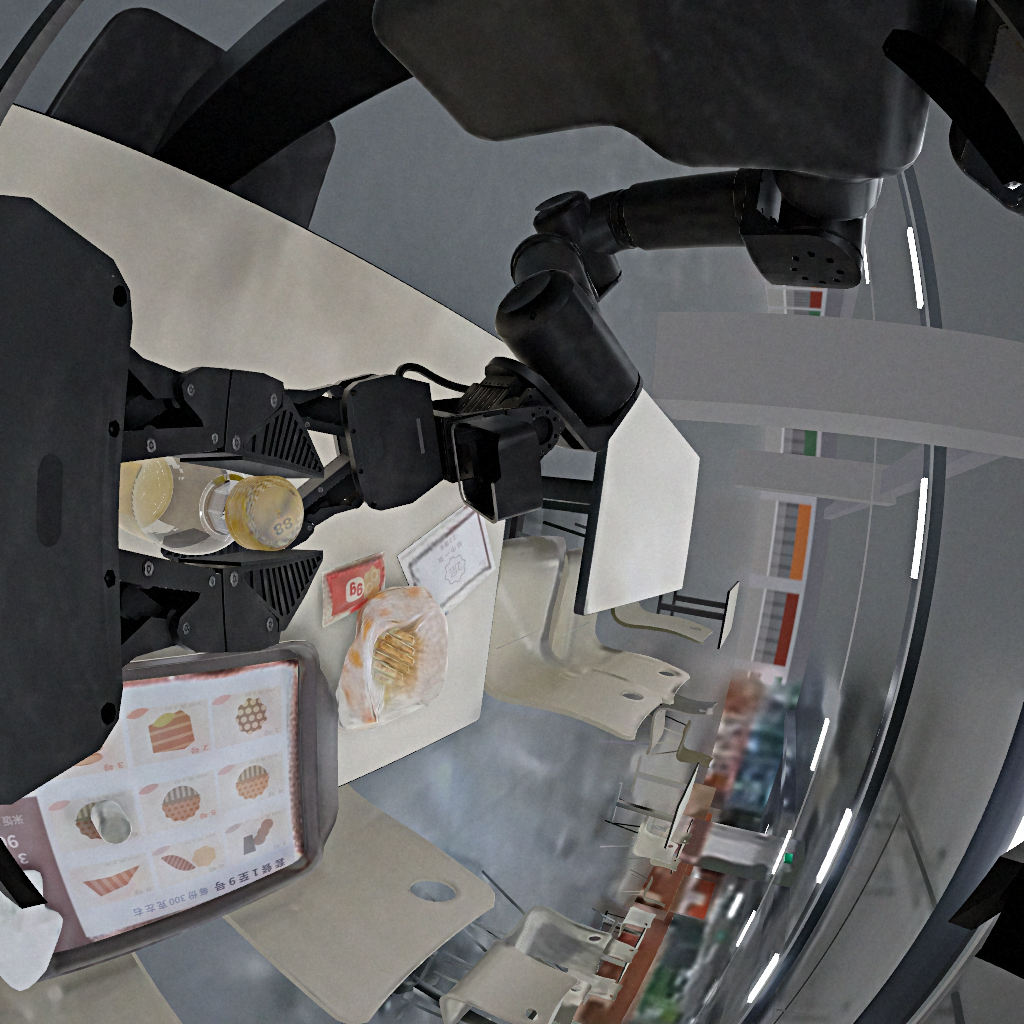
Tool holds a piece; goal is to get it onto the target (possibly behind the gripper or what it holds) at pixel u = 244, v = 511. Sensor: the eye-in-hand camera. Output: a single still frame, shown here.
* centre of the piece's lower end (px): (254, 512)
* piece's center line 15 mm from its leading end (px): (274, 513)
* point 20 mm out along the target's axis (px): (266, 516)
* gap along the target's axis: 13.6 mm
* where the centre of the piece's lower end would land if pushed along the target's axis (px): (239, 509)
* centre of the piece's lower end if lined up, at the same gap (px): (259, 514)

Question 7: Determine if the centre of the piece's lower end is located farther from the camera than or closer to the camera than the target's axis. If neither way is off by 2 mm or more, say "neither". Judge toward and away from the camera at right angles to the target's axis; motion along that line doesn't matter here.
closer

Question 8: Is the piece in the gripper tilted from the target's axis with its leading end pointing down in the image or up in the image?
down

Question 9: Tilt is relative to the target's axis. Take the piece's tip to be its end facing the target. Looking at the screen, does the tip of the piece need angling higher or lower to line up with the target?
Higher
